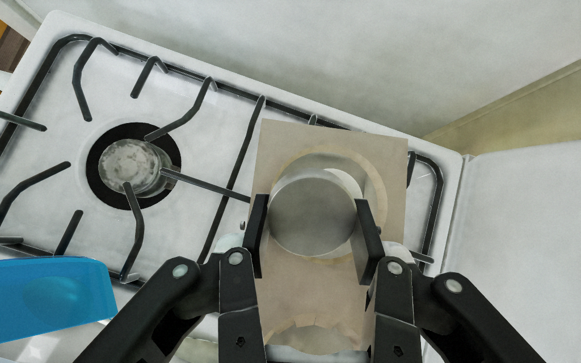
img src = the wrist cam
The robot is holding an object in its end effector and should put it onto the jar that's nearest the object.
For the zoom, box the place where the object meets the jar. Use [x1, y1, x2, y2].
[170, 110, 380, 320]
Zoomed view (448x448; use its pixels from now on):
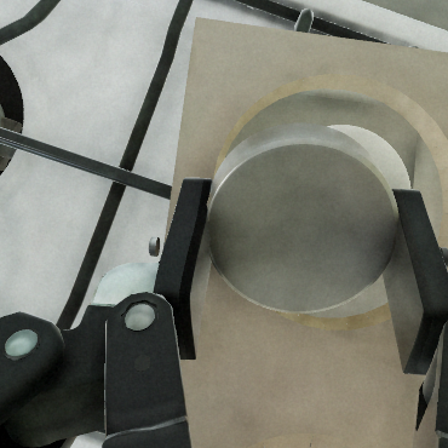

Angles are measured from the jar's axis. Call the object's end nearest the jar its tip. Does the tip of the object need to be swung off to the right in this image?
No.

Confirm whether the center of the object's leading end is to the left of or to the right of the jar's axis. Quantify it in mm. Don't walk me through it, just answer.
left, 16.5 mm

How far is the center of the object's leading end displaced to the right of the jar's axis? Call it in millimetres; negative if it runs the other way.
-16.5

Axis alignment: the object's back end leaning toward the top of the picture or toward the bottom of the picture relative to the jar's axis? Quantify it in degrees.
down, 26.9 deg

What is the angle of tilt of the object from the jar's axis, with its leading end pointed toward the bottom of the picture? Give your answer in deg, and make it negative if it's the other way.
-26.9

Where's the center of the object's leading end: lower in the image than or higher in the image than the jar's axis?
lower

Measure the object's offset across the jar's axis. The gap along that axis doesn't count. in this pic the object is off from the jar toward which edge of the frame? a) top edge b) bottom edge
b
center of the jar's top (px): (345, 192)
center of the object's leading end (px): (297, 207)
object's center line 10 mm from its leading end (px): (300, 226)
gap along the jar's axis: 14.5 mm
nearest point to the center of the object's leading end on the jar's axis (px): (361, 189)
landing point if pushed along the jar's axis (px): (288, 209)
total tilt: 27.7 deg
